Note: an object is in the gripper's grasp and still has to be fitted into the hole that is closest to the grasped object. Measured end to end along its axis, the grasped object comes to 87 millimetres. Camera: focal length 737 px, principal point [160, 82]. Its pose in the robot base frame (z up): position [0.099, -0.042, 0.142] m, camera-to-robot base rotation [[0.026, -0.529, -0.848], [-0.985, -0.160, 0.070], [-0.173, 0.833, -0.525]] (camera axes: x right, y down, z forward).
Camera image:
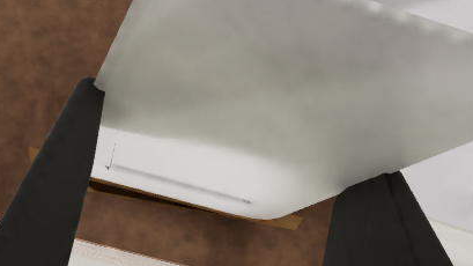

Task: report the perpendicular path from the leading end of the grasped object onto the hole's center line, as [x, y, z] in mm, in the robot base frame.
[0.0, -1.6, -1.2]

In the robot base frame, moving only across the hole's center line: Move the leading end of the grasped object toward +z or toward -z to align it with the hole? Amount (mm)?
1.2 mm -z

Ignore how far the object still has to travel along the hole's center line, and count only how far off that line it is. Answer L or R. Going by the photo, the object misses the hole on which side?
L

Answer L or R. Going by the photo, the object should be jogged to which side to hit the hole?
R

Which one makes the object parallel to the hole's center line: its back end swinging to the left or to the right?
left

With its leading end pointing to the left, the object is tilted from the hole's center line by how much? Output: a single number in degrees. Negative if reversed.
+3

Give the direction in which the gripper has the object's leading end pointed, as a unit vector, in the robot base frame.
[-0.95, 0.25, -0.17]

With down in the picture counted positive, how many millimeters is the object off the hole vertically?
0.9 mm

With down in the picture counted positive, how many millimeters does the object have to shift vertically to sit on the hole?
-0.9 mm

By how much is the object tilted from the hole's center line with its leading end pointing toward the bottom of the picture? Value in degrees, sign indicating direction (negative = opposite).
+1

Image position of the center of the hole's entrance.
[165, 196]

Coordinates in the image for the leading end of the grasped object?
[163, 195]

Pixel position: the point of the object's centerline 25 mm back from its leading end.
[200, 167]

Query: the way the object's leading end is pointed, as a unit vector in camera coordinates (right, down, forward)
[-0.24, 0.32, 0.92]

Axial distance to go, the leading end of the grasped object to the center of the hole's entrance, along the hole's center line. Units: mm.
Can't tell exactly from nearly end-on: about 0 to 13 mm. A look from the side would settle it.

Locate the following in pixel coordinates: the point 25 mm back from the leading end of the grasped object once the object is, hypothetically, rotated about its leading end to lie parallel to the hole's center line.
[192, 170]

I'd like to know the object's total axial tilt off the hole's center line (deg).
4
